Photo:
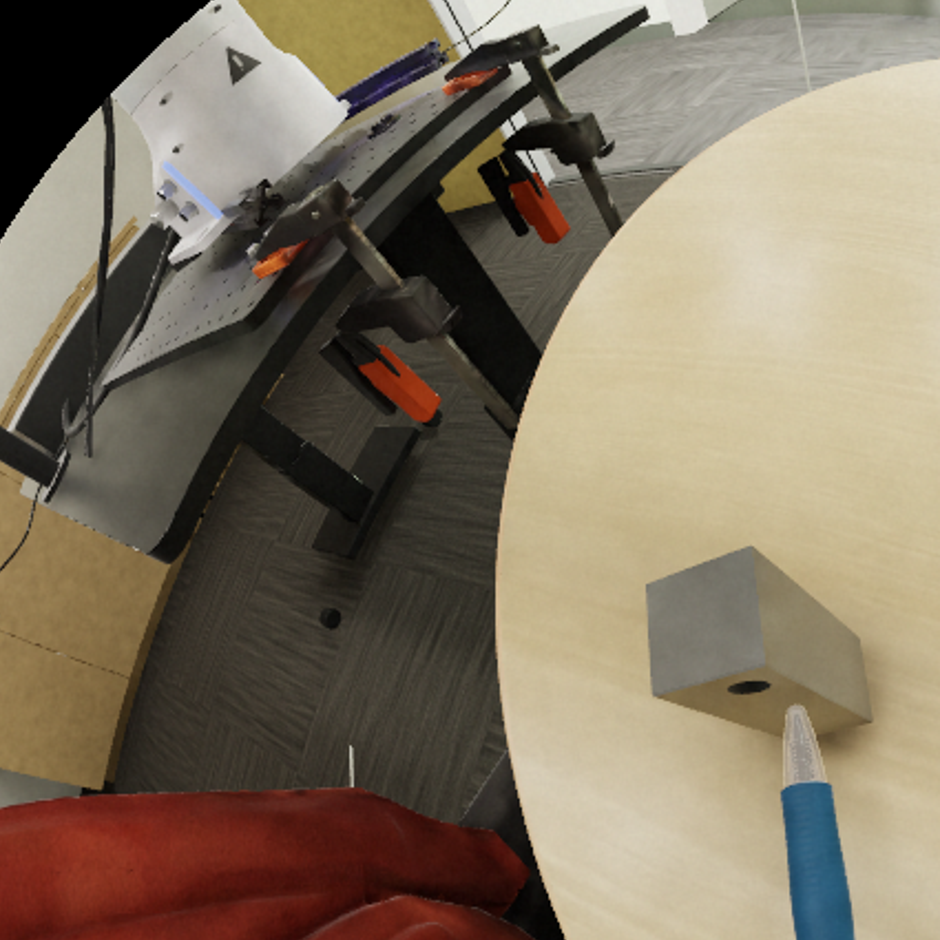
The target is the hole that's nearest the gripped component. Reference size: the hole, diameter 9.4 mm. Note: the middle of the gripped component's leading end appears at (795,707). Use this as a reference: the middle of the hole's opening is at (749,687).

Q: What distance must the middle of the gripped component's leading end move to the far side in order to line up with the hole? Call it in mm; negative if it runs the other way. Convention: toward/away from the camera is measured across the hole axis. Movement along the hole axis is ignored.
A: -3.2
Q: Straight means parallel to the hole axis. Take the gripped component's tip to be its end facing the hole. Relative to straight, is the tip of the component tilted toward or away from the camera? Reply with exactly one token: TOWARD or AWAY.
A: AWAY
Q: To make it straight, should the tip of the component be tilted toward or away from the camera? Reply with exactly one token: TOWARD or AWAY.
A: TOWARD
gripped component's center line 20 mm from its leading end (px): (808,796)
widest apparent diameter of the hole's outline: 44 px
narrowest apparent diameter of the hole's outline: 13 px
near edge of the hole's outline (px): (747,681)
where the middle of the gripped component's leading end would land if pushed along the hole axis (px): (792,686)
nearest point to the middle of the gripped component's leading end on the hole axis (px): (751,709)
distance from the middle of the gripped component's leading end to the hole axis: 9.9 mm
